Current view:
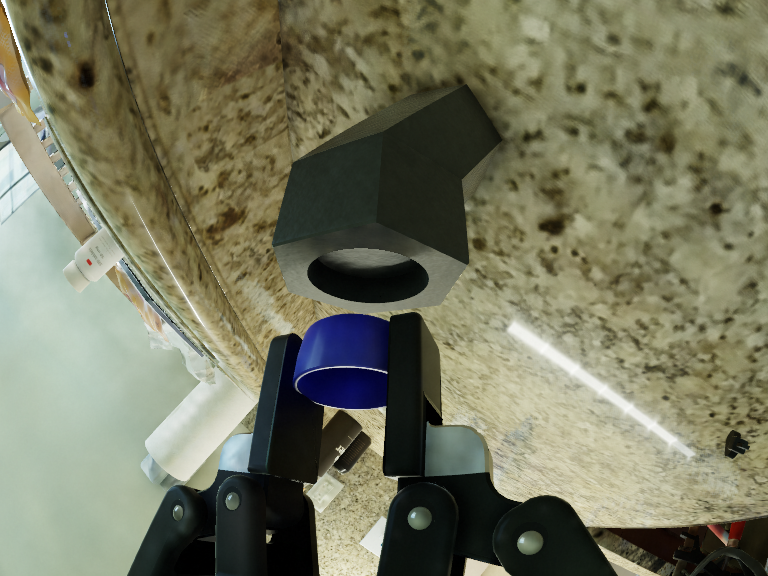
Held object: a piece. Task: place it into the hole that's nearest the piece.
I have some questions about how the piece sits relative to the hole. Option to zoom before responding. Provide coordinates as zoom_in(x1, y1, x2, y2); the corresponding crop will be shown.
zoom_in(220, 200, 460, 440)
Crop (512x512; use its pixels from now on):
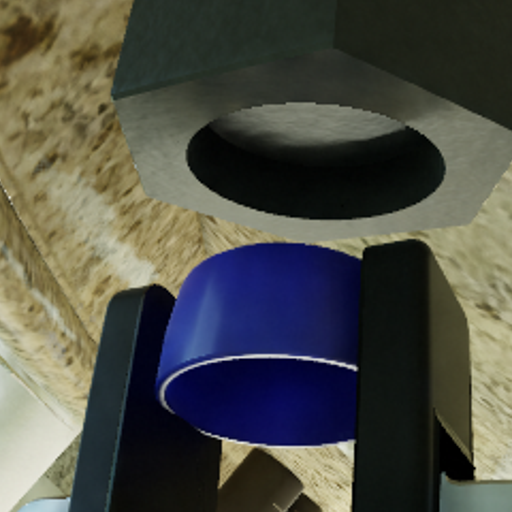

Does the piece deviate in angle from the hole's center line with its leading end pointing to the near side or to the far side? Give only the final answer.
far side

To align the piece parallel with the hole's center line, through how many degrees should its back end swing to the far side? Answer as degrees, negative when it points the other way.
13.9
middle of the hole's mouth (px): [314, 170]
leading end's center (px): [290, 297]
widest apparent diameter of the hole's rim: 259 px
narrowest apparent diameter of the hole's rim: 116 px
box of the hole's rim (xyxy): [186, 103, 445, 220]
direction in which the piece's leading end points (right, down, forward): [0.02, -0.79, 0.62]
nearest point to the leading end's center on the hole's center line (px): [305, 298]
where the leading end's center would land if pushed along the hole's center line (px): [300, 170]
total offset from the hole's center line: 2.0 mm
